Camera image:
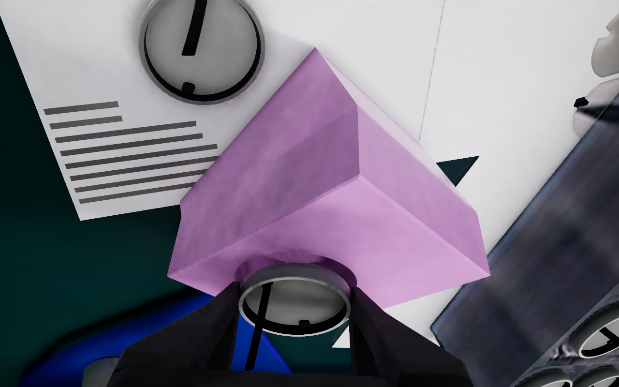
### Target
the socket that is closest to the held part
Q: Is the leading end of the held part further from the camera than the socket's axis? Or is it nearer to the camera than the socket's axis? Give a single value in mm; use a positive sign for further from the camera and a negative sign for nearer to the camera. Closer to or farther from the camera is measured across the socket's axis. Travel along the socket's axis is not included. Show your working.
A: Leading end at (295, 291), socket at (295, 282)
Gap along the axis ≈ 3.7 mm
Pushed straight in, it lands at (296, 283)
Its miss has a component of 0.3 px further from the camera
Scale that way ≈ 1.03 px/mm
Offset = 0.3 / 1.03 = 0.3 mm
=> 0.3

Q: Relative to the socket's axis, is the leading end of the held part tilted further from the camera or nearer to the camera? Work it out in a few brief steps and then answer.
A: If it were straight, the held part would be seen about 65° from end-on
It's seen about 57° from end-on
Its rear end leans 65 - 57 = 8° nearer to the camera, so its leading end points further from the camera
=> Further

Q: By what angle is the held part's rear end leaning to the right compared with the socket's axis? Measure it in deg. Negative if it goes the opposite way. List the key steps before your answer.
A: Leading end at (295, 291)
30 mm back along its center line: (292, 357)
If it were straight, that would be at (291, 361)
The difference has a component of 1.1 px to the right
At about 2.56 px/mm, that's 1.1 / 2.56 = 0.4 mm
Its rear end leans asin(0.4 / 30) = 1° that way, so its leading end points to the left
=> 1

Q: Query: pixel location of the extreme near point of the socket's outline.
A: (297, 252)

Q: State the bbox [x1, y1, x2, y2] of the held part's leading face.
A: [242, 259, 348, 318]

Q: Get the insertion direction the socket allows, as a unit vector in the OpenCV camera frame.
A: [0.04, -0.80, 0.60]

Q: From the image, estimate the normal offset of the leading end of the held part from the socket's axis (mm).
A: 0.4
